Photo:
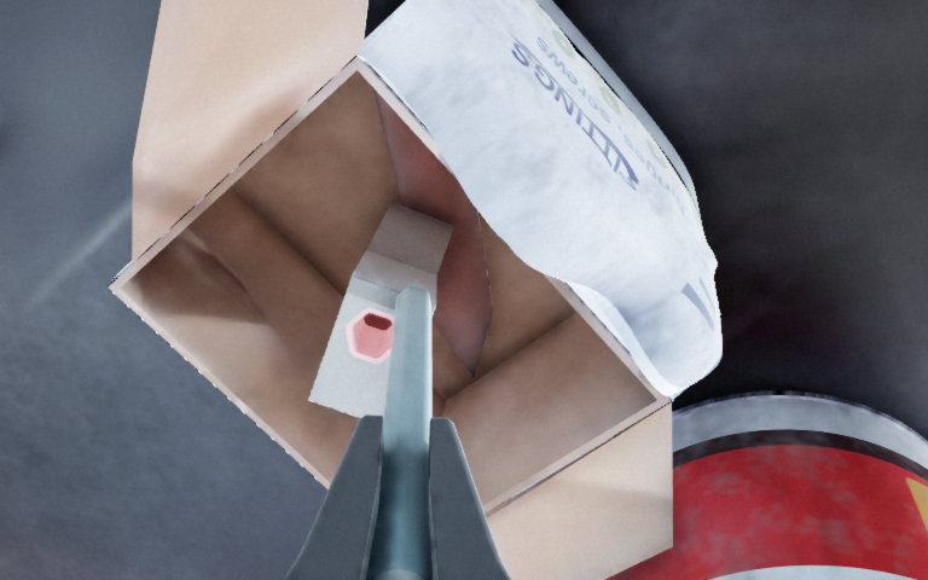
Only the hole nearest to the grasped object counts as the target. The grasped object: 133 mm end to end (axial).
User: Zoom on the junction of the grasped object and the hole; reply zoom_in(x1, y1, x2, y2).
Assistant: zoom_in(320, 230, 510, 420)
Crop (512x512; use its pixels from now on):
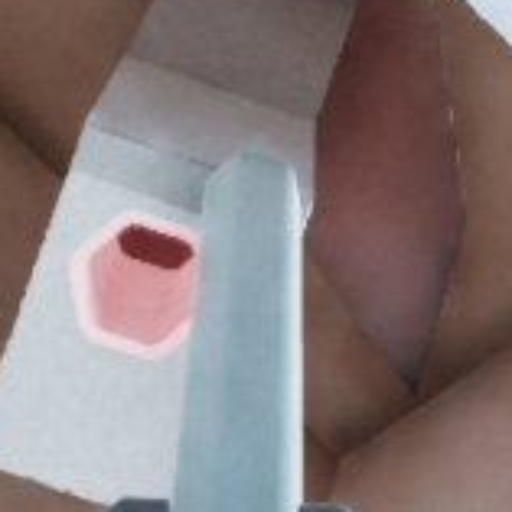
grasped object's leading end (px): (253, 194)
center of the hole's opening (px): (142, 285)
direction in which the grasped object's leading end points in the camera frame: [-0.03, -0.31, 0.95]
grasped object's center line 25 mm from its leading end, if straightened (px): (245, 251)
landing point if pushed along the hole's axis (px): (253, 190)
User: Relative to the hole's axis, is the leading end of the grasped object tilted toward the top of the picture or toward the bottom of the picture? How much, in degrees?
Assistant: 8° up
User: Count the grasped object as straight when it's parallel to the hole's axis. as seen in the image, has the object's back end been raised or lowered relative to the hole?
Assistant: it's been lowered.
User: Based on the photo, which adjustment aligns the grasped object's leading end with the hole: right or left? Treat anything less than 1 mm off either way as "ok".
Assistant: left
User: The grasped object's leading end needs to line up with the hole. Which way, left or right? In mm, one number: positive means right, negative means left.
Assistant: -10.0
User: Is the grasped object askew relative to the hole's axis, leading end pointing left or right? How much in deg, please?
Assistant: 0°
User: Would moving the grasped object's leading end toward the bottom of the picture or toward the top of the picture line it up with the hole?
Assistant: down
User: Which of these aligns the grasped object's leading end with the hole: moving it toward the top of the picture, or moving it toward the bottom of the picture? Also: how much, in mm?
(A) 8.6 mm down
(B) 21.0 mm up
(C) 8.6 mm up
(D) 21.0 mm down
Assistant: A
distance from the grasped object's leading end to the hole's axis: 13.2 mm
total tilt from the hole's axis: 8°
